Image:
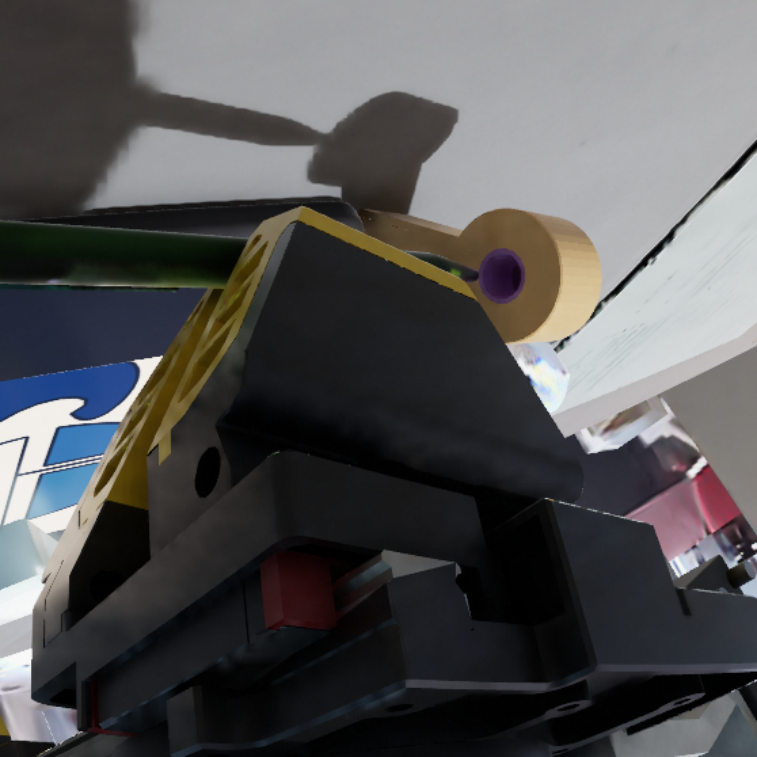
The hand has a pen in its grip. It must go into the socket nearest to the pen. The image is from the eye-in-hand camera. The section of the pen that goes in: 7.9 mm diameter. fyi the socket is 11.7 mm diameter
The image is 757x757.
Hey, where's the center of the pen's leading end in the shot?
x=476, y=275

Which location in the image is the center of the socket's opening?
x=501, y=276

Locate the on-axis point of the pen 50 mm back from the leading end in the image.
x=341, y=268

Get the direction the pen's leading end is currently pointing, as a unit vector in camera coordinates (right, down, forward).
[0.67, 0.01, 0.74]

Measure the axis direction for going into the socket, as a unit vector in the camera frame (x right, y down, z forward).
[0.66, 0.01, 0.75]

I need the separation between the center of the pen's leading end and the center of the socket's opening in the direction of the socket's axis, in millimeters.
6.1 mm

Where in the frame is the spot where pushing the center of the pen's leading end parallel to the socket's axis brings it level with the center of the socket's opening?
x=489, y=276

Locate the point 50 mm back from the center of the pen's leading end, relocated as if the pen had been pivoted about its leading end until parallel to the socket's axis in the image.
x=343, y=268

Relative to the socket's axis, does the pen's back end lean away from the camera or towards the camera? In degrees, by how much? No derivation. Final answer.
away, 1°

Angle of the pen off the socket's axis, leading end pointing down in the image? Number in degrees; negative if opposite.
0

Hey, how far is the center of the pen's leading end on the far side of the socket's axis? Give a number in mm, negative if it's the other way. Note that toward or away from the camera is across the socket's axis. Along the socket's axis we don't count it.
+3.7

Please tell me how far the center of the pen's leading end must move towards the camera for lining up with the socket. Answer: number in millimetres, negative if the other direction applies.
+3.7
